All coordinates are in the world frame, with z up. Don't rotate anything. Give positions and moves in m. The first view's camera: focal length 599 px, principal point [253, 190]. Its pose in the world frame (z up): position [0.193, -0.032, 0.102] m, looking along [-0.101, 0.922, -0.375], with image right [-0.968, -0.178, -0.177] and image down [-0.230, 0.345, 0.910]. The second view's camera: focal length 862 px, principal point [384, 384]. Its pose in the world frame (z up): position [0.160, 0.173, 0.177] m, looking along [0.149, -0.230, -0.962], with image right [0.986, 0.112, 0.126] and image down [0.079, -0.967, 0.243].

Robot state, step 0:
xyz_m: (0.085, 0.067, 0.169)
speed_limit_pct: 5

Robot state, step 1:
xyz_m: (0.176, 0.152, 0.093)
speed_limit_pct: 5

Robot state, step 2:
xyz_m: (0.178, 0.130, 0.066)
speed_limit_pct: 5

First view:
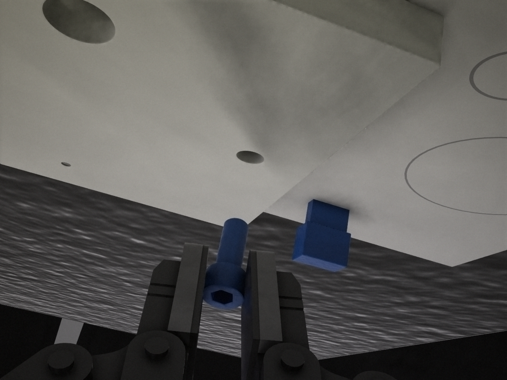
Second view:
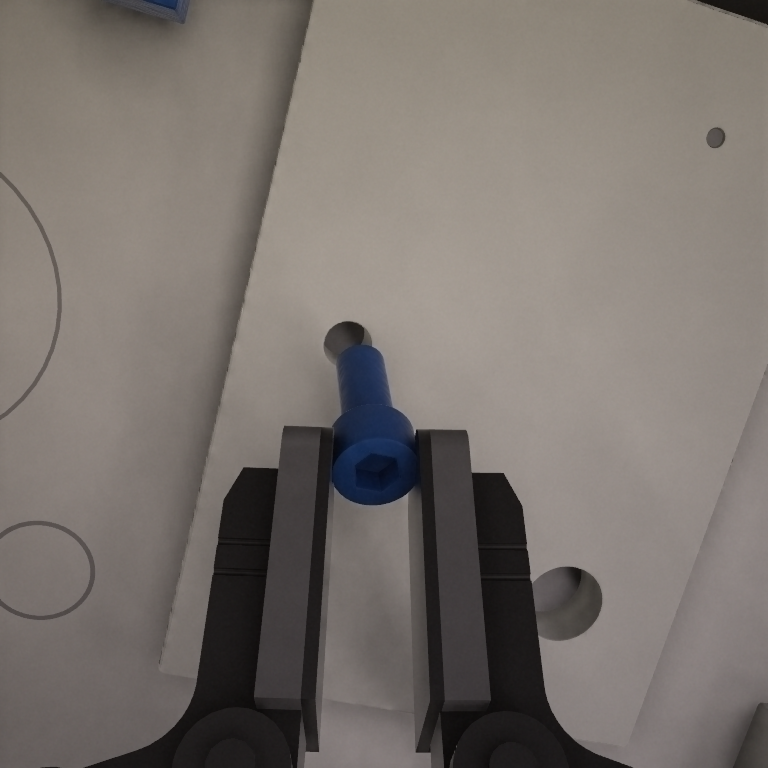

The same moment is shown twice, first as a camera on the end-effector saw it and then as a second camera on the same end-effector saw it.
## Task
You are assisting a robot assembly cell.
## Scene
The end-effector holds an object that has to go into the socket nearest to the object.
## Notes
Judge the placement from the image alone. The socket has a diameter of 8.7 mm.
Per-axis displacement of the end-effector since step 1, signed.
(0.002, -0.022, -0.027)
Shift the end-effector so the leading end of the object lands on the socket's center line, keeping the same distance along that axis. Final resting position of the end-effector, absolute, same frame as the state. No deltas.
(0.178, 0.128, 0.066)
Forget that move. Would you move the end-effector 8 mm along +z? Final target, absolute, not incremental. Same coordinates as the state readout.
(0.178, 0.130, 0.074)
